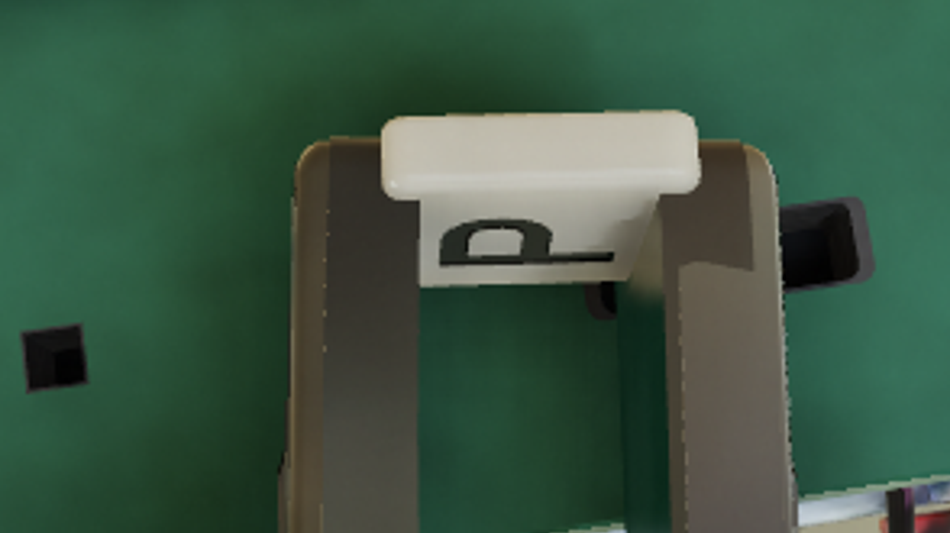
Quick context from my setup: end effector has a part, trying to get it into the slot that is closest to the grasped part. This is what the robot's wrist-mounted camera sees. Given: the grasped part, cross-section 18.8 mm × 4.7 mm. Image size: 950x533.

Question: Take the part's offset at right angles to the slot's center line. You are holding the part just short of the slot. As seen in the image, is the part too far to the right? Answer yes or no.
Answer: No

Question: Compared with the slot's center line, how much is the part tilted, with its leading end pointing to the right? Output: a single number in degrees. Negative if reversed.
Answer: -3

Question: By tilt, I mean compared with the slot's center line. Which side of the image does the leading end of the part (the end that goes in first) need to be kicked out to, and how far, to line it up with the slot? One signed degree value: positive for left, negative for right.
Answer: -3°

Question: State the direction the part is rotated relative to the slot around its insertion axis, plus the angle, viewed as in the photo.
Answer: clockwise, 6°

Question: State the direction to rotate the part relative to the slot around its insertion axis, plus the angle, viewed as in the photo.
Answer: counterclockwise, 6°

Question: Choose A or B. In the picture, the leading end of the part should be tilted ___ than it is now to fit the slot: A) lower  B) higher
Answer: B

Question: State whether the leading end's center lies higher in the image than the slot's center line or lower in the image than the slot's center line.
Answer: Lower

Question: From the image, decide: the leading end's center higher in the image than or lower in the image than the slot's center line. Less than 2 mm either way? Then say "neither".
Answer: Lower

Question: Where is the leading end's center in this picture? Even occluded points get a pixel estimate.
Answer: (519, 254)

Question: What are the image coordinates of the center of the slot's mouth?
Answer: (726, 258)

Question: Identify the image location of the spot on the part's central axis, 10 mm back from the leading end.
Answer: (531, 200)

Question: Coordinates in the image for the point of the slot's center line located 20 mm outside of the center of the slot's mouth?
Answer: (760, 211)

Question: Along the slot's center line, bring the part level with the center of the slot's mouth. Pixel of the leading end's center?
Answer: (514, 299)
